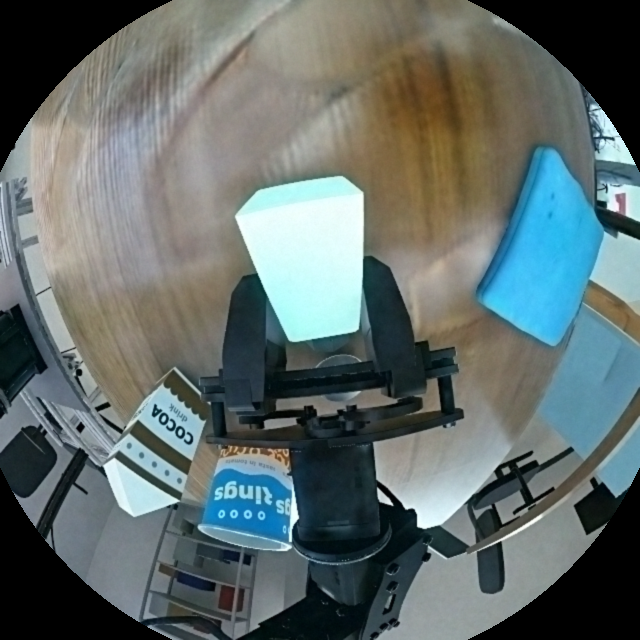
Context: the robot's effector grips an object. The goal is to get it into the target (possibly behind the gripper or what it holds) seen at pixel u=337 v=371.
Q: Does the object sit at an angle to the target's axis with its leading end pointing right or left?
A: left
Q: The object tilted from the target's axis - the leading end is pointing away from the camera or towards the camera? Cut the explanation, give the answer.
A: away
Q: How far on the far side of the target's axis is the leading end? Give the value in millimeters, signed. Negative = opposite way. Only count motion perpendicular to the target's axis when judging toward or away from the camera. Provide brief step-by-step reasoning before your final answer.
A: Leading end at (327, 335), target at (337, 371)
Gap along the axis ≈ 20.9 mm
Pushed straight in, it lands at (336, 366)
Its miss has a component of 5.0 px away from the camera
Scale that way ≈ 1.28 px/mm
Offset = 5.0 / 1.28 = 3.9 mm
So: 3.9
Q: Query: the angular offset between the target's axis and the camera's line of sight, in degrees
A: 47 degrees
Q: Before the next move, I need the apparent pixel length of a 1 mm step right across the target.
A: 1.9
